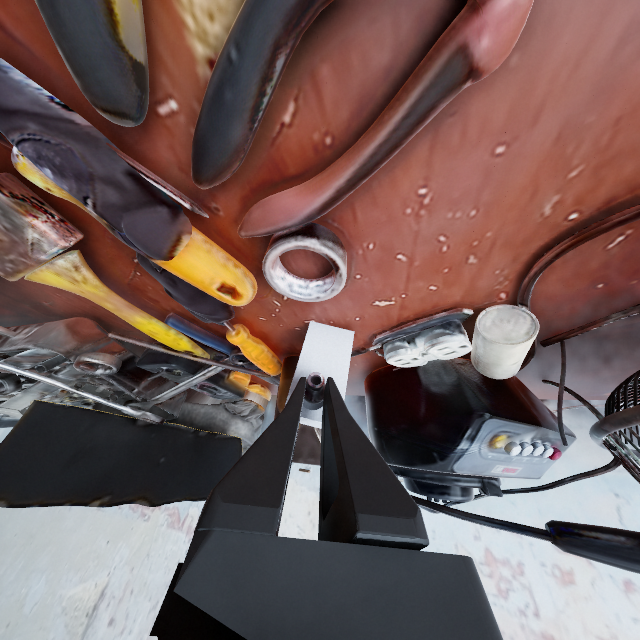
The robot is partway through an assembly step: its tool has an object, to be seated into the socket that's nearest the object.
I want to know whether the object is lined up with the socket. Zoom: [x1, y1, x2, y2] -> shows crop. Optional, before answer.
[260, 360, 360, 460]
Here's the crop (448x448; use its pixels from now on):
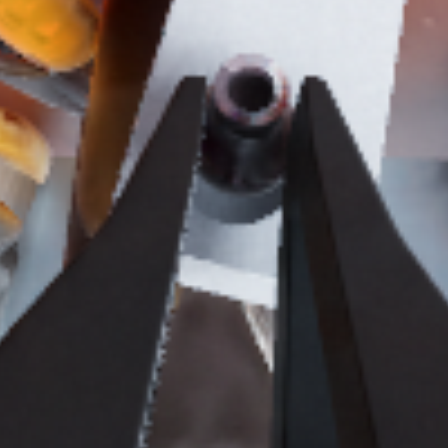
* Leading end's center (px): (241, 146)
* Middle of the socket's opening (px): (235, 162)
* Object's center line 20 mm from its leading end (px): (253, 101)
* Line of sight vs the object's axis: 17.1°
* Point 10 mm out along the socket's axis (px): (240, 145)
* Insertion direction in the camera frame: [-0.10, 0.55, 0.83]
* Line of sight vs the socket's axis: 14.2°
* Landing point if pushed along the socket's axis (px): (239, 151)
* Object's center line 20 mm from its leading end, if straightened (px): (252, 106)
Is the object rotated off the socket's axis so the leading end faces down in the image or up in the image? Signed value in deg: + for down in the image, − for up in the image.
2.0
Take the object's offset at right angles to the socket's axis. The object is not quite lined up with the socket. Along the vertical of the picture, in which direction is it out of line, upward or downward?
Upward
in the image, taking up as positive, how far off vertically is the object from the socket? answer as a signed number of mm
+1.7 mm
